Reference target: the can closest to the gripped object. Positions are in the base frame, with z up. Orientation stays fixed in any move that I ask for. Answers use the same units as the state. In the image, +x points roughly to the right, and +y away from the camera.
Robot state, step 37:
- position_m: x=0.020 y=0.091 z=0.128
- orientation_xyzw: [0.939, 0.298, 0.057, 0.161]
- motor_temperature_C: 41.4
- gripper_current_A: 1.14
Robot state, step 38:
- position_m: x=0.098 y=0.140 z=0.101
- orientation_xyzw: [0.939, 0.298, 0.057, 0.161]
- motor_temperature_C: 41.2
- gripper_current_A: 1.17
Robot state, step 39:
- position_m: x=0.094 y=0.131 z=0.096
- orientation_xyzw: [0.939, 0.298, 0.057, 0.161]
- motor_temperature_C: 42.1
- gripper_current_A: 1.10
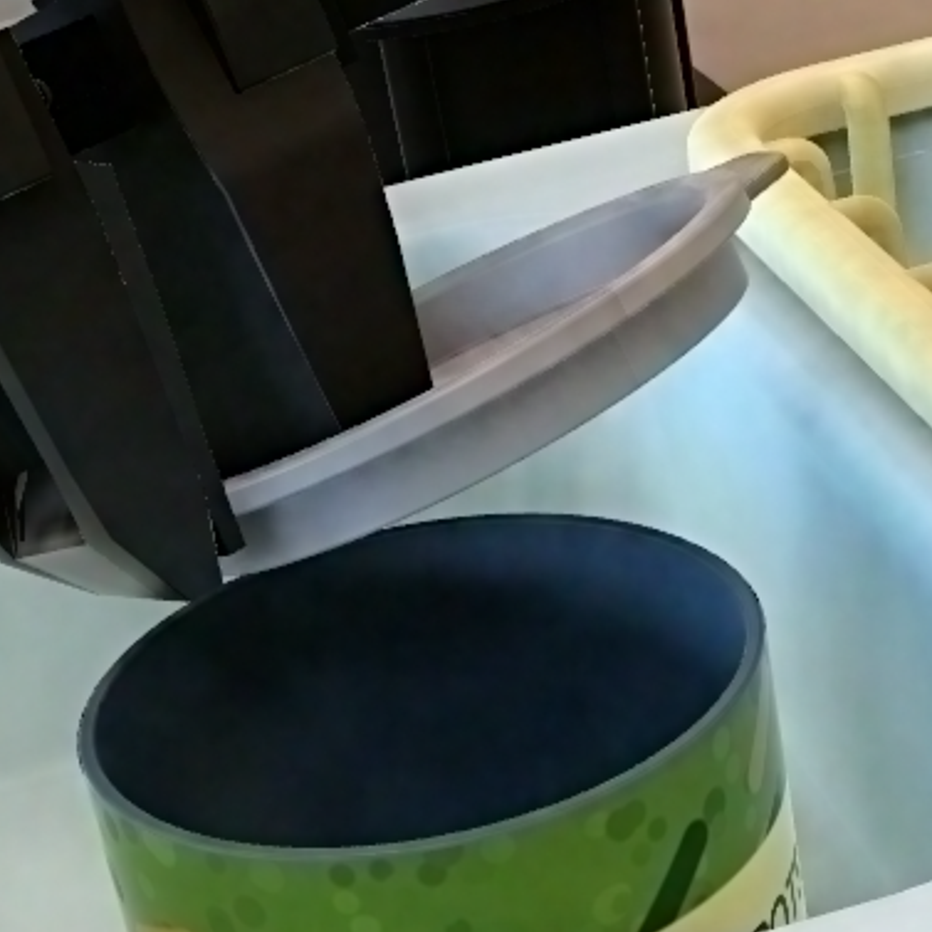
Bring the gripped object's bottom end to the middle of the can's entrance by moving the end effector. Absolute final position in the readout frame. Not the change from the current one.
x=0.084 y=0.108 z=0.083
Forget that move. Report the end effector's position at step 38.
x=0.098 y=0.140 z=0.101
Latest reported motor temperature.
42.1 C
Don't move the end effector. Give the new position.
x=0.094 y=0.131 z=0.096
